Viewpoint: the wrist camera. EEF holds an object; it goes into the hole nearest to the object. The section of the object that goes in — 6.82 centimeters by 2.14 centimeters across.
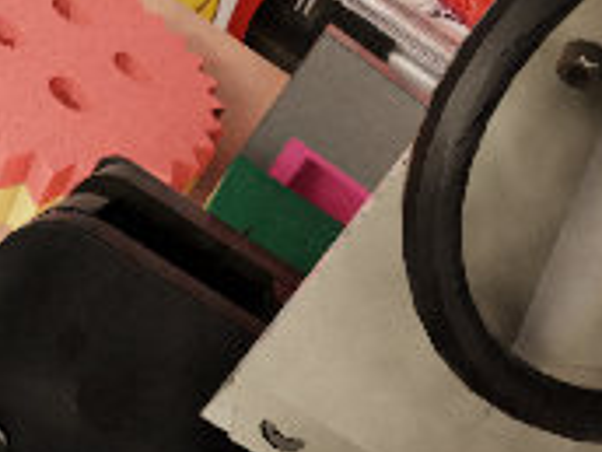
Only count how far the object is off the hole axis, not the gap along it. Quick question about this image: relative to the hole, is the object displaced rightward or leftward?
It's displaced leftward.
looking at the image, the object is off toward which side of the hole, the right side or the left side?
the left side
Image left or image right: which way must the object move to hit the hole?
Image right
